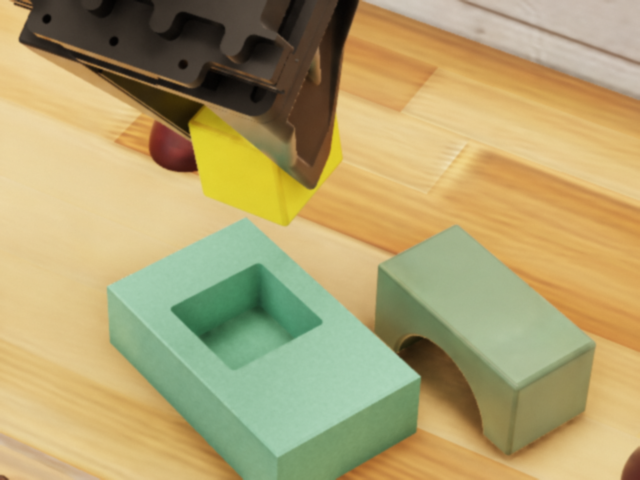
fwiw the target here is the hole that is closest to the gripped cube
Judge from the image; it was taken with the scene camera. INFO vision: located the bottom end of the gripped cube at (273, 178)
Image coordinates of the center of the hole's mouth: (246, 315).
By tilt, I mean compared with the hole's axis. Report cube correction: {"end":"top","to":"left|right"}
{"end":"top","to":"right"}
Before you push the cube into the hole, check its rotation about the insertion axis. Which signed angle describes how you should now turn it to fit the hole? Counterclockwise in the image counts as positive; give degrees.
-19°
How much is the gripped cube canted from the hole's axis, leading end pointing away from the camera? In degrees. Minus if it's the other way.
+3
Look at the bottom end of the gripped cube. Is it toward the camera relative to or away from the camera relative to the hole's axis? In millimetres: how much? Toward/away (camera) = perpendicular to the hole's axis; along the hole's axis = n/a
away, 19.8 mm
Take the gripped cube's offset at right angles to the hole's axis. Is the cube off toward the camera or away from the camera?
away from the camera
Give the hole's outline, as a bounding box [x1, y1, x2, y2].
[168, 261, 324, 371]
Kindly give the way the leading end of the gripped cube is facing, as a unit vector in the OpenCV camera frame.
[0.11, 0.68, 0.72]
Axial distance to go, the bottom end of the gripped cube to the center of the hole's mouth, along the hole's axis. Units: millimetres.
34.1 mm
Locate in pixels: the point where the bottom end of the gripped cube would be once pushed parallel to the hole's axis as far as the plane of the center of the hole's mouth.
(272, 267)
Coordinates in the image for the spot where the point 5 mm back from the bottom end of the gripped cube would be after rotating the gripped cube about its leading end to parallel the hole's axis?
(273, 165)
